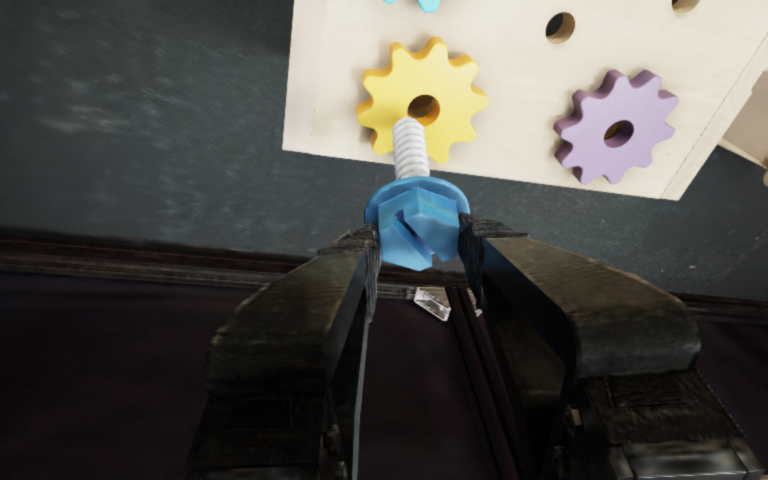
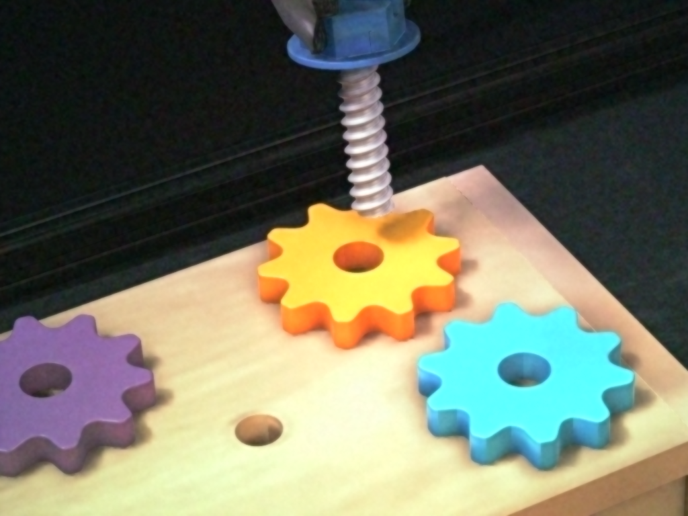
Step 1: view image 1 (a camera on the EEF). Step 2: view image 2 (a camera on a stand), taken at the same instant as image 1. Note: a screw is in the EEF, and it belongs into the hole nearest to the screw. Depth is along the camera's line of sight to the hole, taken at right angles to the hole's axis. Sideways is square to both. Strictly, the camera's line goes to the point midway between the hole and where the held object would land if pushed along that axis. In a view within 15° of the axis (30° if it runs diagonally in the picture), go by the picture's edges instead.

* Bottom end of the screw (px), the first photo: x=406, y=128
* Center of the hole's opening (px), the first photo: x=423, y=111
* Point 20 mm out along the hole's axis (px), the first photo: x=433, y=132
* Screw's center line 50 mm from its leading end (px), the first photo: x=415, y=223
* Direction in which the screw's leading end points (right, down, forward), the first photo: [-0.03, -0.76, 0.65]
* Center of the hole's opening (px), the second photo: x=358, y=256
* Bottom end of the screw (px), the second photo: x=374, y=209
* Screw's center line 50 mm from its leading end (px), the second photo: x=354, y=31
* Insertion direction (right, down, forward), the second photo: [0.05, 0.79, 0.62]
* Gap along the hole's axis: 9.6 mm
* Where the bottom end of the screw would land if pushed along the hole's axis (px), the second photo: x=376, y=238
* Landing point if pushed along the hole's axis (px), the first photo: x=402, y=118
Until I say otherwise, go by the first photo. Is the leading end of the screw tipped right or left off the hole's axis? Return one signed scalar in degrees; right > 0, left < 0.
9
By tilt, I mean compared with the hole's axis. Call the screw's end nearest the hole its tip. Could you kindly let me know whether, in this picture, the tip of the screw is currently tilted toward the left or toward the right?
The tip is tilted toward the right.
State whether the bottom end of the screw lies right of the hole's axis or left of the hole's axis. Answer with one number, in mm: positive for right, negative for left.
-9.0
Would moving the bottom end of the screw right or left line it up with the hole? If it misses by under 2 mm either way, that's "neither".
Right
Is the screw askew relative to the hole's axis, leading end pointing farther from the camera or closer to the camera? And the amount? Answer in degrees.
Closer, 9°
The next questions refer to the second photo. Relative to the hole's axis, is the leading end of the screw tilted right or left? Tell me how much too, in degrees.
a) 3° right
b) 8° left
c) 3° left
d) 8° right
a
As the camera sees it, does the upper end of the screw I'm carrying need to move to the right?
Yes
